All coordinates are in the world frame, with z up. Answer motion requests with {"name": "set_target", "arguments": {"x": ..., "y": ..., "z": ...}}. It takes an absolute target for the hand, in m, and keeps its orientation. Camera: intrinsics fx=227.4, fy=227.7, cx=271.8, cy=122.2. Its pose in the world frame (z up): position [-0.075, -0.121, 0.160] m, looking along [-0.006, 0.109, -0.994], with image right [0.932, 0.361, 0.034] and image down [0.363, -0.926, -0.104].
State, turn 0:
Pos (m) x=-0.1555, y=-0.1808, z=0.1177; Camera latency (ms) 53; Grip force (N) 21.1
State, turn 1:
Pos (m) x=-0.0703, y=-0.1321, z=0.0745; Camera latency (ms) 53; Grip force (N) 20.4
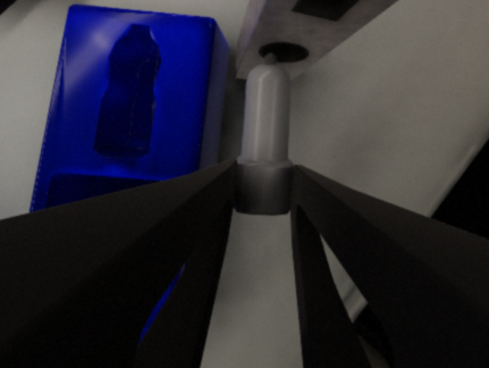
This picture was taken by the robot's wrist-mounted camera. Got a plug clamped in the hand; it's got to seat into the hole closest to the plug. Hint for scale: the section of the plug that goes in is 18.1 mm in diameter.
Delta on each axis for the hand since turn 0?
x=0.0852, y=0.0487, z=-0.0432

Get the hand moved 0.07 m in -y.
{"name": "set_target", "arguments": {"x": -0.0703, "y": -0.2021, "z": 0.0745}}
